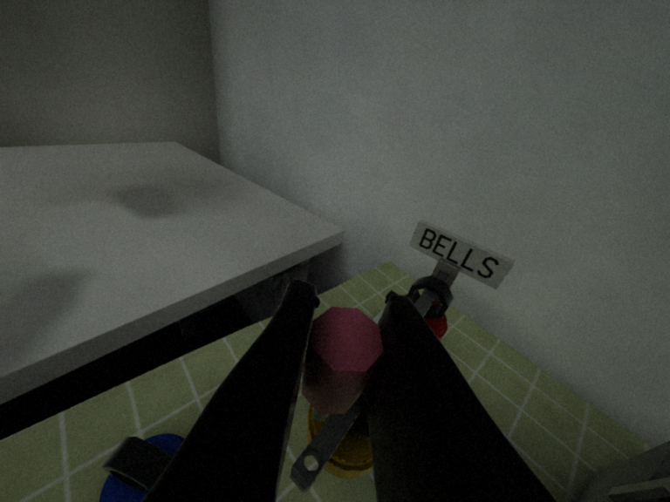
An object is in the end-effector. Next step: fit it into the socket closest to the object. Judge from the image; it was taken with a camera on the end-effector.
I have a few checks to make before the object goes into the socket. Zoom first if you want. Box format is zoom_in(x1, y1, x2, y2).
zoom_in(250, 330, 400, 480)
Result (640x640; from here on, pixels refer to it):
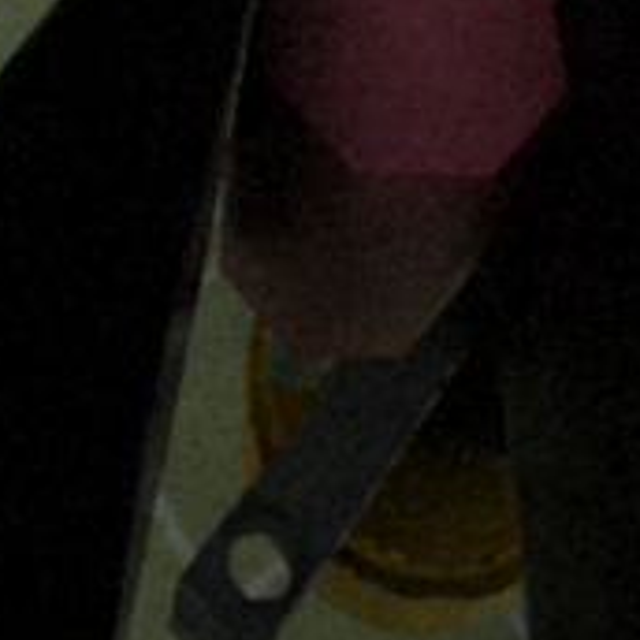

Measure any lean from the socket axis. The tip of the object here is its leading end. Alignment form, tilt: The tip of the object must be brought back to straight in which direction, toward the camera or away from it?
The tip must be brought back 4° toward the camera.

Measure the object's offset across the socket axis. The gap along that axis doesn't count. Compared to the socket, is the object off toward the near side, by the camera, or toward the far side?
Toward the far side, 2 mm.

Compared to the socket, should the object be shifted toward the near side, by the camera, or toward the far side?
Toward the near side, 2 mm.

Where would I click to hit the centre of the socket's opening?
(264, 551)

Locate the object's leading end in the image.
(289, 373)

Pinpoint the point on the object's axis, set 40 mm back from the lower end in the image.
(384, 105)

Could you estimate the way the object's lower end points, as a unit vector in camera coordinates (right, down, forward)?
[-0.17, 0.76, 0.63]

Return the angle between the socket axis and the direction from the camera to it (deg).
17°

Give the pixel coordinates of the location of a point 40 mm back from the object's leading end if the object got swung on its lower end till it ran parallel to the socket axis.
(387, 52)

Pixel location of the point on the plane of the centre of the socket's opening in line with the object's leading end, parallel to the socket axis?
(246, 515)
